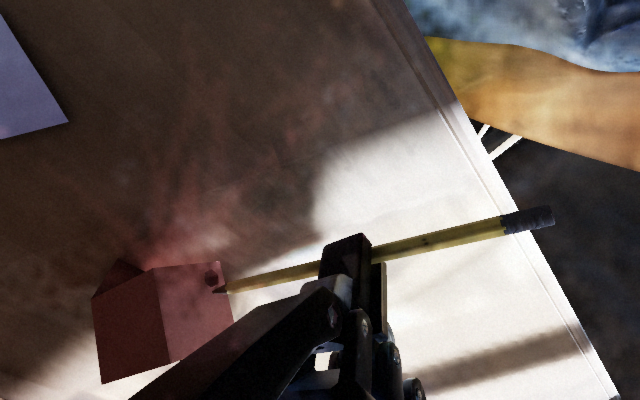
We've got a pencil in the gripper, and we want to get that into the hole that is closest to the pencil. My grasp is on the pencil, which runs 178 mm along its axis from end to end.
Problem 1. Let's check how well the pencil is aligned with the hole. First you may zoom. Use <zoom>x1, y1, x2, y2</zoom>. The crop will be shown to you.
<zoom>170, 240, 270, 340</zoom>
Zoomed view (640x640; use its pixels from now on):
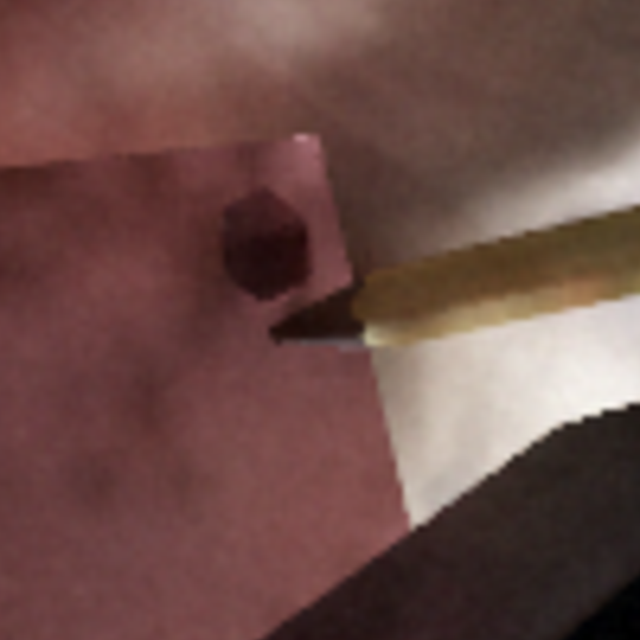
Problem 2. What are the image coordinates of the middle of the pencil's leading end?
(275, 333)
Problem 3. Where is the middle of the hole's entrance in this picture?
(266, 245)
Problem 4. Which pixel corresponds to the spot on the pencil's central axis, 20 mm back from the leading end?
(414, 301)
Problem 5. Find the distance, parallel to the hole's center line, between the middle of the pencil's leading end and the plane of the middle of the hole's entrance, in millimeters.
2 mm
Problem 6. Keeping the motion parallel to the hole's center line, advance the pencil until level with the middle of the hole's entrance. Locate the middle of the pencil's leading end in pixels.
(263, 338)
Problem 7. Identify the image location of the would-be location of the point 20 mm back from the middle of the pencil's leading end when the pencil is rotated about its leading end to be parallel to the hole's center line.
(425, 272)
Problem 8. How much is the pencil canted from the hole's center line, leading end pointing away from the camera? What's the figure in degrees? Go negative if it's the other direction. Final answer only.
+6.7
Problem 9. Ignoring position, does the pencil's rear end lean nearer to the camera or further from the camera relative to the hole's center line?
Nearer
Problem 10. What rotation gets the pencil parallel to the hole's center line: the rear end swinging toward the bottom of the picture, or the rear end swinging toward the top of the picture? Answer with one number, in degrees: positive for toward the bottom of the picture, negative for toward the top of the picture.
-5.8
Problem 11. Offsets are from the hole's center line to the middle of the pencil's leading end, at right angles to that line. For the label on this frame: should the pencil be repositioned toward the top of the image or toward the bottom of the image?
Top
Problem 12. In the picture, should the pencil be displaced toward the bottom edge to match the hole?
No
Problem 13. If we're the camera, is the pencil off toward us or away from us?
toward us
